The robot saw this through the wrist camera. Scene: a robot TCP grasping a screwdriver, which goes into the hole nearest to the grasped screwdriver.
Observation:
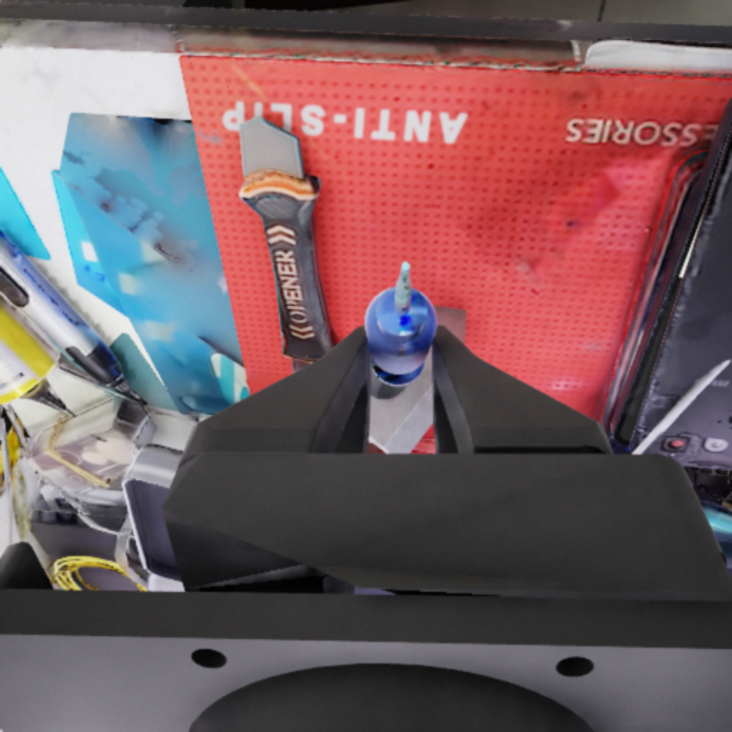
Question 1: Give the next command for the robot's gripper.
Tilt the screwdriver's back end 12 deg left and 14 deg up in the image, pivoting on its leading end. Move the screwdriver 8.3 mm left and 2.3 mm up in the image. Then slide it straight in.
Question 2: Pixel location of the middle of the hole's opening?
(385, 375)
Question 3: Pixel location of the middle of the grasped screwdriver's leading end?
(397, 360)
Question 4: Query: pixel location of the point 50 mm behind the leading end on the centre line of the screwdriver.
(399, 336)
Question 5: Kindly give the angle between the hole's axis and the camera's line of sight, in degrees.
23 deg
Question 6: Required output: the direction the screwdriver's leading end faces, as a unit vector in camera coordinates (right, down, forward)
[0.04, 0.11, 0.99]
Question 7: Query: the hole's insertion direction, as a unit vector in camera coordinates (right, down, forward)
[0.26, 0.34, 0.91]
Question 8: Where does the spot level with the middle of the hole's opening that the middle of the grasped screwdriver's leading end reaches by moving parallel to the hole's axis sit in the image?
(409, 379)
